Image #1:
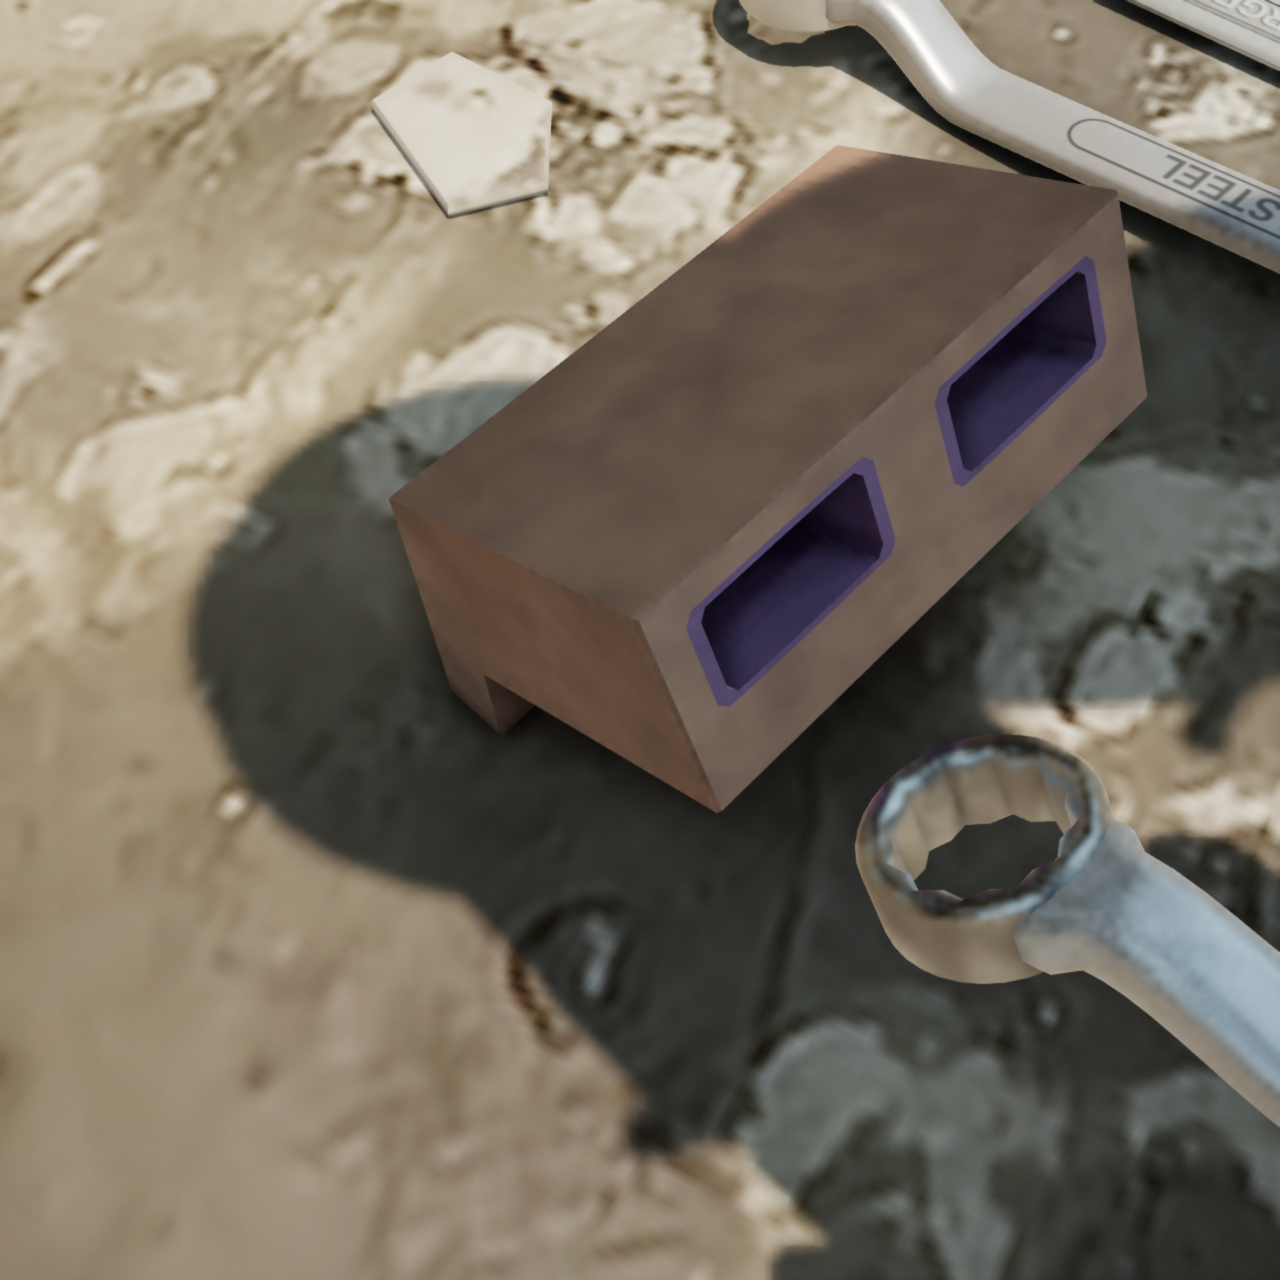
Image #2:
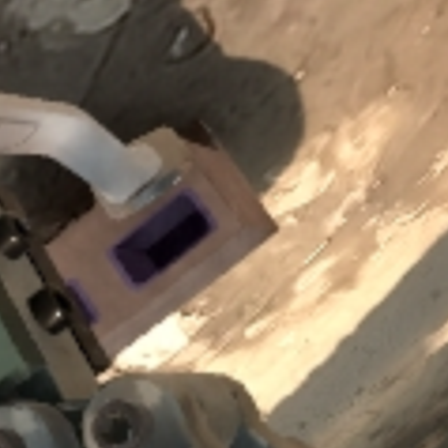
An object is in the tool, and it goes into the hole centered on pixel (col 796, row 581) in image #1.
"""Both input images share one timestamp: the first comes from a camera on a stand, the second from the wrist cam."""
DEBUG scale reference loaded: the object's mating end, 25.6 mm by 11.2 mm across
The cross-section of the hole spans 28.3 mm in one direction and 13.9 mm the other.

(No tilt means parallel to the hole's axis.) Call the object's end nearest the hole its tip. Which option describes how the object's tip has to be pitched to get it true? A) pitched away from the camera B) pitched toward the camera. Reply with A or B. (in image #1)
B

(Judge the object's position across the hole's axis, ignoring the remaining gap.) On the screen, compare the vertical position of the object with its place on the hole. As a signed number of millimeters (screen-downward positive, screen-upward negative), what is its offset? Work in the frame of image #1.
+18.5 mm

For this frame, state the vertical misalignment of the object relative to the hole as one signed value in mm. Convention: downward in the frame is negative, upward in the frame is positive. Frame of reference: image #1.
-18.5 mm

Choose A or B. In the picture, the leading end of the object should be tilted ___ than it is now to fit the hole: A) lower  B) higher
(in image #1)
B

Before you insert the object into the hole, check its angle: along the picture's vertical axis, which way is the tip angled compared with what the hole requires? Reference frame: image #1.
Down
